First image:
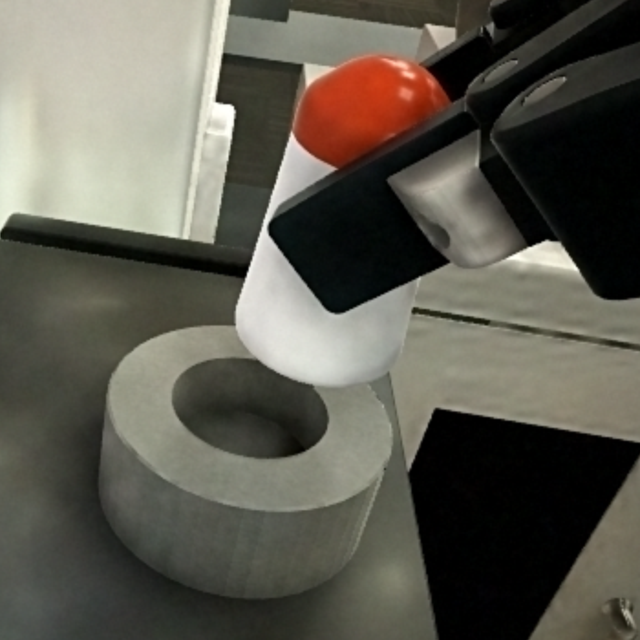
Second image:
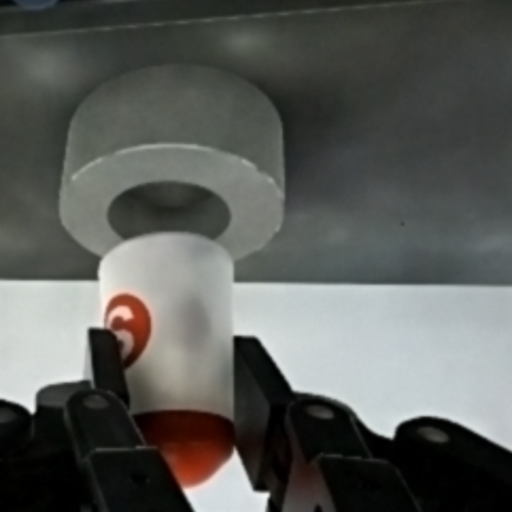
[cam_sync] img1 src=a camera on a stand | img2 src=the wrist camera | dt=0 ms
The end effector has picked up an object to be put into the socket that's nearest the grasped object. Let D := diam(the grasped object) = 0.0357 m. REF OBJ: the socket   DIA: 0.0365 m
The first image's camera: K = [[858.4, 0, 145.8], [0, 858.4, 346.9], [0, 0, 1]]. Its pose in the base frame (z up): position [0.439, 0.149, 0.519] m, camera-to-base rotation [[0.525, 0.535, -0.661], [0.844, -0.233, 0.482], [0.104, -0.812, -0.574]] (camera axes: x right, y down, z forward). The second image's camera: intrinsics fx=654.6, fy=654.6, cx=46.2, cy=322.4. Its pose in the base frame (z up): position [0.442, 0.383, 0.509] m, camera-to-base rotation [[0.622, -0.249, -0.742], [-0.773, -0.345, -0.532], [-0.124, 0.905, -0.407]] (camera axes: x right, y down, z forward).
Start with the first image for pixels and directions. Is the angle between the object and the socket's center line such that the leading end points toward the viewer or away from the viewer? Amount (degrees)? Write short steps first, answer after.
If it were straight, the object would be seen about 58° from end-on
It's seen about 53° from end-on
Its back end leans 58 - 53 = 5° toward the viewer, so its leading end points away from the viewer
So: Away, 5°
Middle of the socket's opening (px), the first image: [249, 404]
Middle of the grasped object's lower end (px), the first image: [315, 334]
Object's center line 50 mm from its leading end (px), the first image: [378, 118]
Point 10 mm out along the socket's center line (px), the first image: [257, 369]
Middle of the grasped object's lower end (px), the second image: [164, 264]
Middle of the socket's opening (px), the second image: [167, 218]
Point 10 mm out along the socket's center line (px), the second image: [166, 247]
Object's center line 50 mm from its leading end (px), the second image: [173, 445]
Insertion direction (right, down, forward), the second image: [0.12, -0.90, 0.41]
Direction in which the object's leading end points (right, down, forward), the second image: [0.03, -0.90, 0.43]
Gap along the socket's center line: 22.0 mm
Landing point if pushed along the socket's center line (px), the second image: [168, 197]
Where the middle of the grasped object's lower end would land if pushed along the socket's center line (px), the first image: [295, 413]

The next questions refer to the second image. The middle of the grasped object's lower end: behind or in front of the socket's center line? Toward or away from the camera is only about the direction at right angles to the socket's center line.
In front

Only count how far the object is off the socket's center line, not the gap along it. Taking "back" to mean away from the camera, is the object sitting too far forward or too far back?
too far forward
